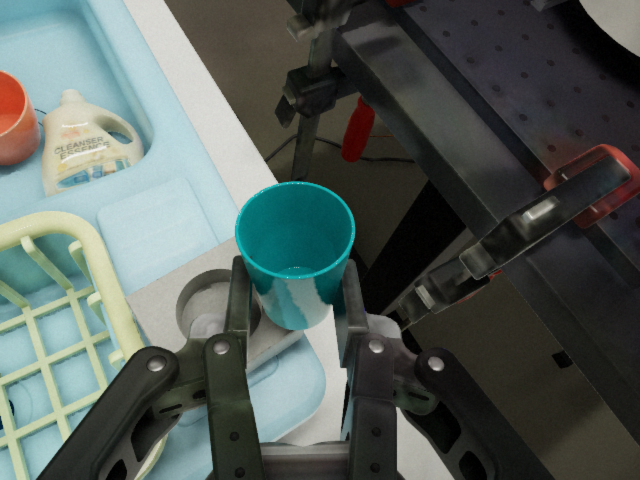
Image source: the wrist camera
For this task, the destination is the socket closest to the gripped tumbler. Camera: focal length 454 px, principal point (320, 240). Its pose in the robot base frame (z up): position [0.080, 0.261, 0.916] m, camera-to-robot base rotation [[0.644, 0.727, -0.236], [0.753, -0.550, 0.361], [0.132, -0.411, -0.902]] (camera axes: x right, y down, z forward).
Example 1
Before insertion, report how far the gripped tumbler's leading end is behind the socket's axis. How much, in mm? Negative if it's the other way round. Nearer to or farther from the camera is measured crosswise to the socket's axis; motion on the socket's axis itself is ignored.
+3.9

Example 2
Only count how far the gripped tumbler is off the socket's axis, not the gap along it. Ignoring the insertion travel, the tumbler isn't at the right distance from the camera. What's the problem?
It's too far from the camera.

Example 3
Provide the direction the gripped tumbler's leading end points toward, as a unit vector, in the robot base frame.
[0.20, -0.03, -0.98]

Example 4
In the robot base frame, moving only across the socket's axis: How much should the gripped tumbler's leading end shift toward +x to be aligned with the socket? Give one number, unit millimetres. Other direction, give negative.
-18.3

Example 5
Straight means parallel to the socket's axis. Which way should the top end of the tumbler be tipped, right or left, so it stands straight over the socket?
It should be tipped right.

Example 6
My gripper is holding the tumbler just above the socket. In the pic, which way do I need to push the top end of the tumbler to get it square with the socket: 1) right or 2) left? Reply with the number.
1

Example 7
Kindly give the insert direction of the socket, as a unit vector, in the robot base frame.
[0.00, 0.00, -1.00]

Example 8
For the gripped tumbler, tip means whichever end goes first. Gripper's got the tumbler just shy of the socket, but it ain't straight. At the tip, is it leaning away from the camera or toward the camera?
Toward

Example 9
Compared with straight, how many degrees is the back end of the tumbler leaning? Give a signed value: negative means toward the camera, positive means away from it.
+10°

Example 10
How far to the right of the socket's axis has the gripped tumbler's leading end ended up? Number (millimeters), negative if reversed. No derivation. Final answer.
+33.6
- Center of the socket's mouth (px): (219, 308)
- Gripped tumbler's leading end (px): (297, 298)
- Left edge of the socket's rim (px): (175, 307)
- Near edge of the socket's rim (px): (216, 351)
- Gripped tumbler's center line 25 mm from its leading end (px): (296, 268)
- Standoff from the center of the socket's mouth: 5.1 mm
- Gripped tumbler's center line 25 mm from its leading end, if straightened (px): (303, 278)
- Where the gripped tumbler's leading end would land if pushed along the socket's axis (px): (296, 301)
